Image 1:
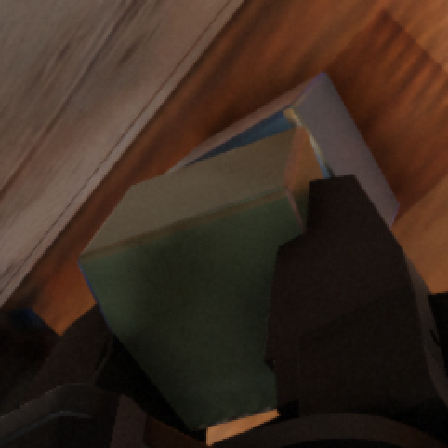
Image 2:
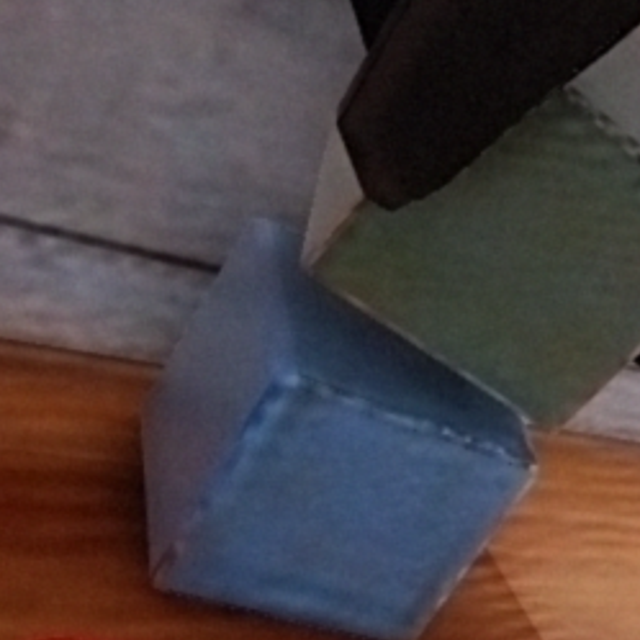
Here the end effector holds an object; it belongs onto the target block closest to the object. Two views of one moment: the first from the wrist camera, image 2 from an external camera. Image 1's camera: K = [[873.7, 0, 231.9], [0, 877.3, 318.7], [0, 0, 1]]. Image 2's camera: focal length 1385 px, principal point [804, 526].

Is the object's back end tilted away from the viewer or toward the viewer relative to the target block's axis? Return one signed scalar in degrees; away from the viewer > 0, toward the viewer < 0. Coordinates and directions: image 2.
-1

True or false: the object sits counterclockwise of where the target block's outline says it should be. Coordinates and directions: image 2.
False.

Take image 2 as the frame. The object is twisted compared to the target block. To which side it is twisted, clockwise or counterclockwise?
Clockwise

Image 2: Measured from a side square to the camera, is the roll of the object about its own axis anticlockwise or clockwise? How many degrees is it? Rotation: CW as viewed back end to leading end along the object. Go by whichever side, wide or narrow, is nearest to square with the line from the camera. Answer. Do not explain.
Anticlockwise, 18°

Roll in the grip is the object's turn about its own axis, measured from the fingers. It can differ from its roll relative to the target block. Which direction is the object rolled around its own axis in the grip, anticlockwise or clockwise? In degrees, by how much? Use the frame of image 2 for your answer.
Clockwise, 11°

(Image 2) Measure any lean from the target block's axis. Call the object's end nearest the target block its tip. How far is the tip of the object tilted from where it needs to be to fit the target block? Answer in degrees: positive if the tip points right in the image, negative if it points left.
-8°

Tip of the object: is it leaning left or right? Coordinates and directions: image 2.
Left.

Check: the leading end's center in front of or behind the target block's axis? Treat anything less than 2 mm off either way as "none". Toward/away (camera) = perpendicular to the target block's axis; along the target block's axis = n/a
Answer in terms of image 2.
none
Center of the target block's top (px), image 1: [260, 224]
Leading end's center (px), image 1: [248, 240]
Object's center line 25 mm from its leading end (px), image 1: [226, 309]
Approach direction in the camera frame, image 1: [0.28, -0.43, 0.86]
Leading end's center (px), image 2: [437, 283]
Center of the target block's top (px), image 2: [400, 338]
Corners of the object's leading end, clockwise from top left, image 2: [326, 131], [545, 293], [552, 441], [296, 271]
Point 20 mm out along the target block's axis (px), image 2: [499, 190]
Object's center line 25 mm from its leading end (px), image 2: [597, 114]
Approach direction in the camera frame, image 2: [-0.61, 0.70, 0.38]
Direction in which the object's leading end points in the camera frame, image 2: [-0.72, 0.60, 0.35]
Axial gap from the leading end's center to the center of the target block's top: 7.6 mm
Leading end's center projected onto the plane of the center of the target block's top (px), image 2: [401, 338]
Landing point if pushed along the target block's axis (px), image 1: [260, 223]

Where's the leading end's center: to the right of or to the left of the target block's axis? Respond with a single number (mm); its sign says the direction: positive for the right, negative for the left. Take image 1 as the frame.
0.0
